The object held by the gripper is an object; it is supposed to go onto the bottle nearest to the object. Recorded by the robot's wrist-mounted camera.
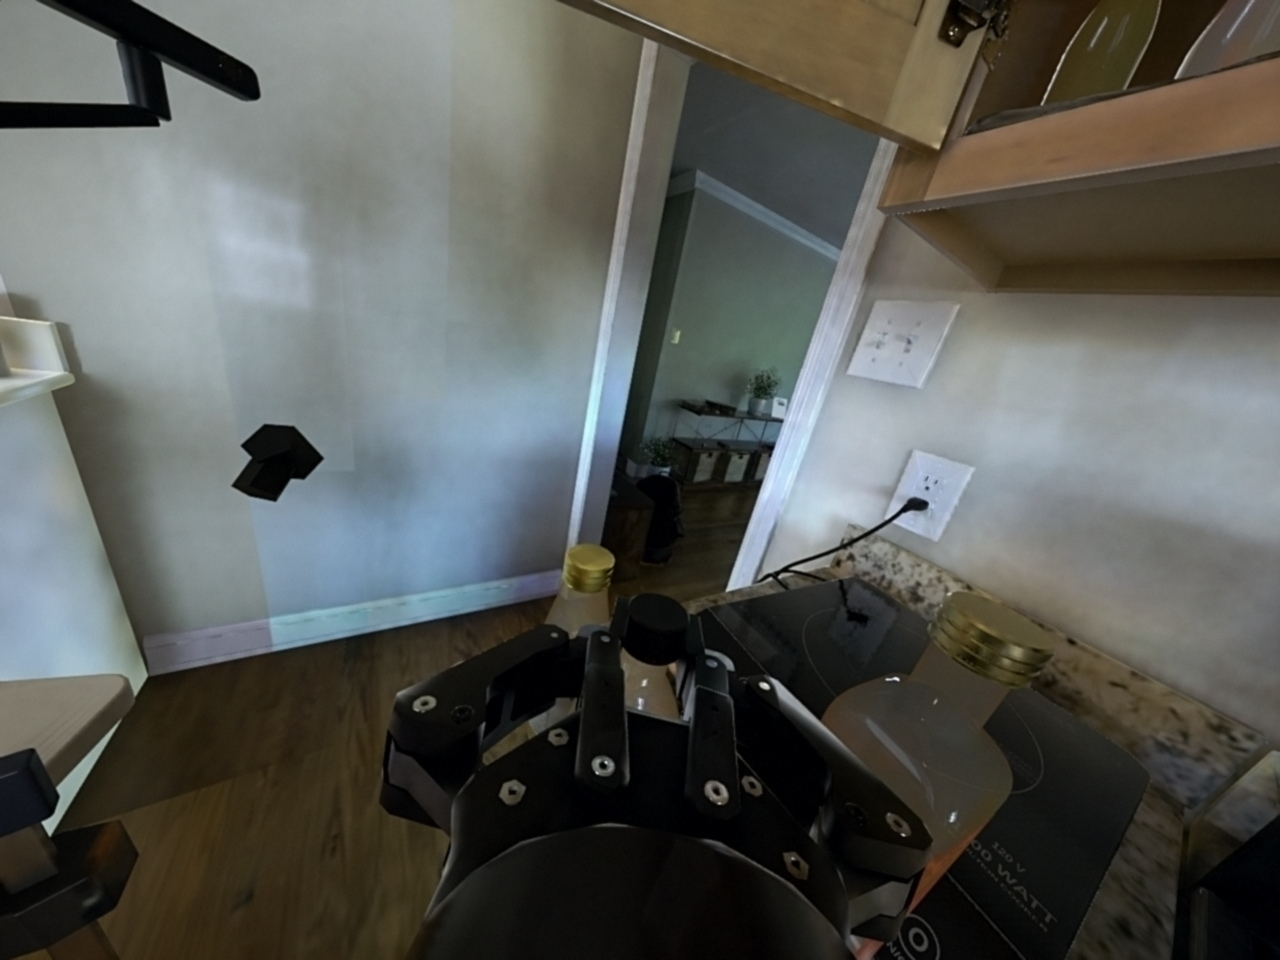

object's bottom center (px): (651, 642)
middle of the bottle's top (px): (647, 644)
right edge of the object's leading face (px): (681, 652)
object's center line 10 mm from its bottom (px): (655, 625)
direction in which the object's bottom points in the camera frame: [-0.20, 0.95, 0.25]
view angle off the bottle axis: 47°

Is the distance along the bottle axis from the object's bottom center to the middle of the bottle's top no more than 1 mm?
no
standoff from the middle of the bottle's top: 5 mm
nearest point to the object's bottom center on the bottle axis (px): (649, 636)
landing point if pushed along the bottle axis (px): (649, 650)

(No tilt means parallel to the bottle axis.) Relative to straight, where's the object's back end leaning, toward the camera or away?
It's leaning away from the camera.

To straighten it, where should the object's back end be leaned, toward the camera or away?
It should be leaned toward the camera.

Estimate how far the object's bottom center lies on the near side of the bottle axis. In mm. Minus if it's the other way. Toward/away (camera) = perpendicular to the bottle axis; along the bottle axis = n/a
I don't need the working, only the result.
3

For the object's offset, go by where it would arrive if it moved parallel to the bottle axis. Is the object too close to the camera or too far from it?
Too close

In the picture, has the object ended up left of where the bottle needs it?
No

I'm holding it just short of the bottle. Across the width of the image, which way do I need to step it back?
To the left.
